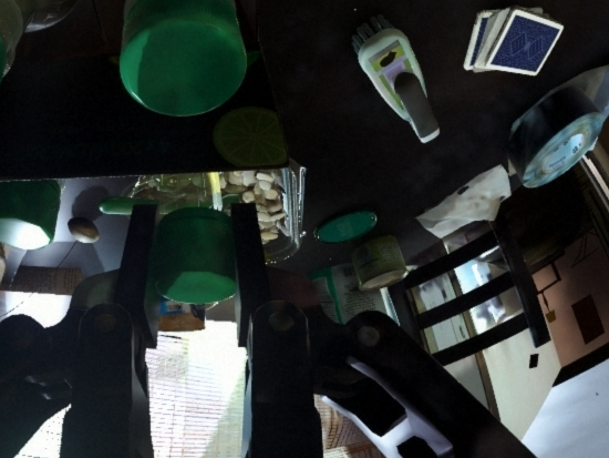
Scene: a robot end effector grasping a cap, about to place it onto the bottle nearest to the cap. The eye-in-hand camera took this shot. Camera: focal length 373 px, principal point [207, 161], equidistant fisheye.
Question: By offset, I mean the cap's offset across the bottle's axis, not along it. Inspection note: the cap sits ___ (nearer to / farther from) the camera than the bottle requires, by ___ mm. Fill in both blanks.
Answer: Farther from, 2.7 mm
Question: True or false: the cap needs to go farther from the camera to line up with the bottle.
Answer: False
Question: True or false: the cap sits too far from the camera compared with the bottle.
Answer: True
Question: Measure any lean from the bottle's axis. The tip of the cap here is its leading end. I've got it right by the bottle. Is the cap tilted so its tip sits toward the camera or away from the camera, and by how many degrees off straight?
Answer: Tip away from the camera, 5°
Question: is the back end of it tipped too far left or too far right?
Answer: left
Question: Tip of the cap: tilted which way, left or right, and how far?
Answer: 5° to the right
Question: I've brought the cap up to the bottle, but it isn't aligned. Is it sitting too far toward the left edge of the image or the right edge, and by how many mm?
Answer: The right edge, 1.8 mm
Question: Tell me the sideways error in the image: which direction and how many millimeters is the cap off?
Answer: Right, 1.8 mm
